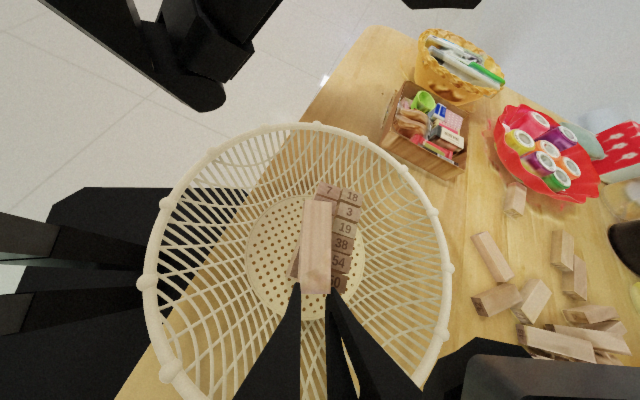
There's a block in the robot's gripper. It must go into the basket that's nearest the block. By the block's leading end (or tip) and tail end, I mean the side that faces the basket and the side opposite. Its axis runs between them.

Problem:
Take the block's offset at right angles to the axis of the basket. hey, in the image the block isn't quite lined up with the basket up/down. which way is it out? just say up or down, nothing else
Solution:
down
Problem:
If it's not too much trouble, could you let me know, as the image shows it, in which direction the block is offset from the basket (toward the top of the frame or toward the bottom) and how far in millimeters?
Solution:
Toward the bottom of the frame, 6.5 mm
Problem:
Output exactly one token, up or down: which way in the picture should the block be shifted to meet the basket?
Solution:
up
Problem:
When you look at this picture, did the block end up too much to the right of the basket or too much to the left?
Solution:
left
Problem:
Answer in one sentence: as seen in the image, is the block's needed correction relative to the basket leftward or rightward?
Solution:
Its needed correction is rightward.
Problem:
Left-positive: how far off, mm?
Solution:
8.8 mm
